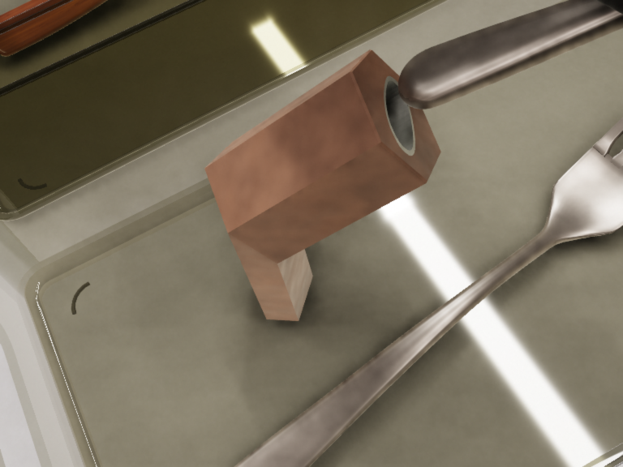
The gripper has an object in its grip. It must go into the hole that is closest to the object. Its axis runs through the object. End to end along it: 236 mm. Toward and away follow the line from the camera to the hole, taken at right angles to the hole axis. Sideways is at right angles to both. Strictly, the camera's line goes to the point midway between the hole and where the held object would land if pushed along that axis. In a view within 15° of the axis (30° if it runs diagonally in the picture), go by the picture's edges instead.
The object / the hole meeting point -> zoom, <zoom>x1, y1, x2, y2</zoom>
<zoom>303, 0, 623, 320</zoom>
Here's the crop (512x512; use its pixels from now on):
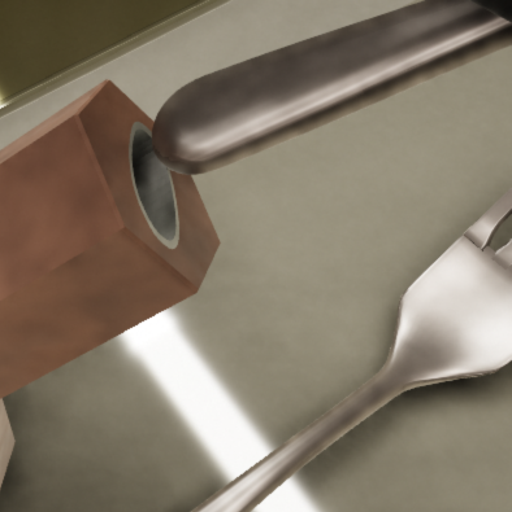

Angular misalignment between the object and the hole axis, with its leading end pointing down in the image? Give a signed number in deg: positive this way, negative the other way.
-9.7

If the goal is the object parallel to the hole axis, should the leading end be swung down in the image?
yes

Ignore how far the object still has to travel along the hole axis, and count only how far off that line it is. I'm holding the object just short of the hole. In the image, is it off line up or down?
up

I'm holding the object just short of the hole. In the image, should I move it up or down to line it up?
down

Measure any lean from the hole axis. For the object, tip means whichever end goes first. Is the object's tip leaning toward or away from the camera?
It's leaning toward the camera.

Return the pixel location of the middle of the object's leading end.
(152, 144)

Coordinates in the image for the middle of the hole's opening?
(153, 182)

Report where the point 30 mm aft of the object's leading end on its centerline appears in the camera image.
(348, 65)

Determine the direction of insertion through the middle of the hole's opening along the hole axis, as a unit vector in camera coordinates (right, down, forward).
[-0.75, 0.41, 0.51]

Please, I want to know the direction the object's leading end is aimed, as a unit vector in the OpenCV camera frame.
[-0.86, 0.29, 0.42]

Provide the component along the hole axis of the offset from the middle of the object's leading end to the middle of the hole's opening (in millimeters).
2.7 mm

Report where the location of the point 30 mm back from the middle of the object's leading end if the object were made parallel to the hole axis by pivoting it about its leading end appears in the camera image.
(330, 34)

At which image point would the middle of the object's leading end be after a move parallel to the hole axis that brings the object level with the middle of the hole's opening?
(138, 153)
